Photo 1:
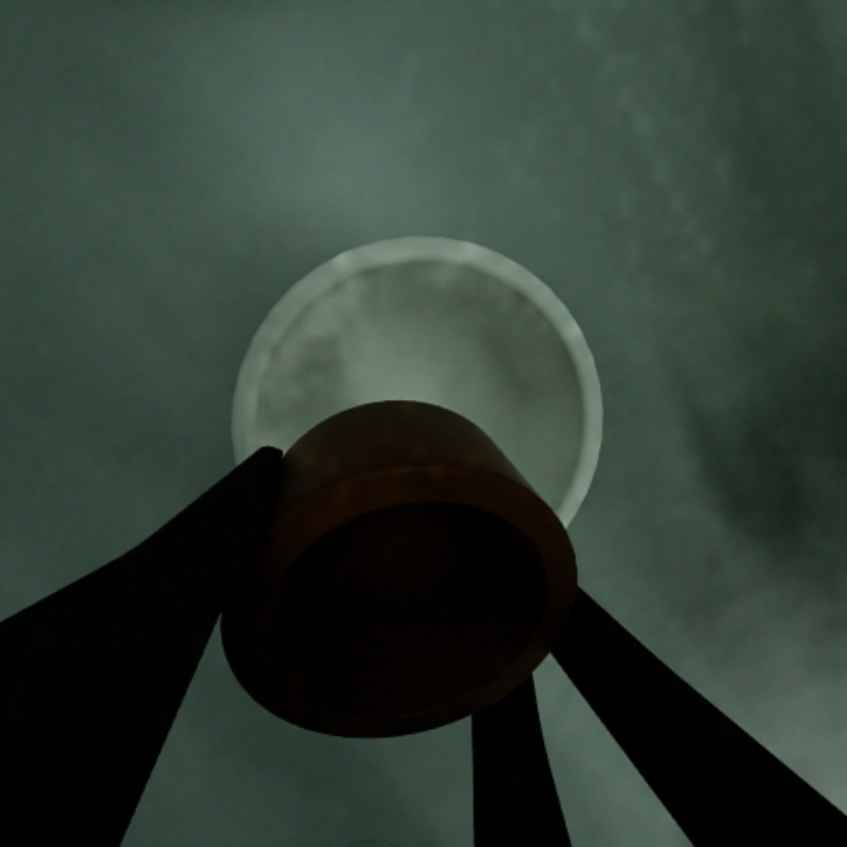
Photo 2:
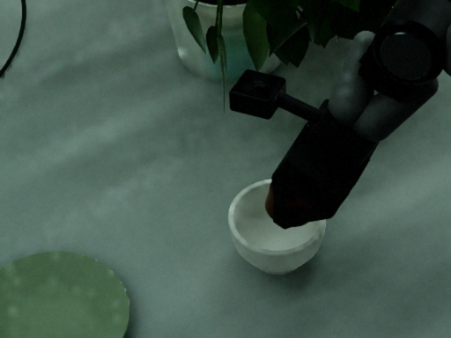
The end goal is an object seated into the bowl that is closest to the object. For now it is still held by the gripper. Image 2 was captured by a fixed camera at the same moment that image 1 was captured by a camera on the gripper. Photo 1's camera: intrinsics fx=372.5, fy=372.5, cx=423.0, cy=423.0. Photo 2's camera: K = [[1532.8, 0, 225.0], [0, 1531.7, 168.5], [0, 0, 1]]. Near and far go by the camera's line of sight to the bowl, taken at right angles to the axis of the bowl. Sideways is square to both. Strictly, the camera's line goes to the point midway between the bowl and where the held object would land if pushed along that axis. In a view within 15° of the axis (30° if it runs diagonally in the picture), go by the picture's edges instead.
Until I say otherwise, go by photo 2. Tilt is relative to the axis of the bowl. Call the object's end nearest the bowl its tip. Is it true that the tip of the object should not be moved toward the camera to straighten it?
Yes

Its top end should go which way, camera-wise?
Toward the camera.

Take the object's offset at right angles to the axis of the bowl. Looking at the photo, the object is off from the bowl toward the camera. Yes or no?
Yes

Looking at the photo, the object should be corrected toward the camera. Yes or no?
No

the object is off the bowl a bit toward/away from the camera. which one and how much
toward, 10 mm

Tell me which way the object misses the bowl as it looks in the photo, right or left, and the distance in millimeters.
Right, 12 millimeters

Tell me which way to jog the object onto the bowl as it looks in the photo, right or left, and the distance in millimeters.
Left, 12 millimeters

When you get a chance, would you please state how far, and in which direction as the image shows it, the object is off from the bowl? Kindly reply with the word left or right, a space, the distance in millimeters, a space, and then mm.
right 12 mm

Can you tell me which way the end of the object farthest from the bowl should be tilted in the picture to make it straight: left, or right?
Left

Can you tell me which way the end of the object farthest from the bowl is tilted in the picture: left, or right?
Right

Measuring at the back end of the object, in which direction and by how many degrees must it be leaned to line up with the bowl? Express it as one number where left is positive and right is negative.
+13°
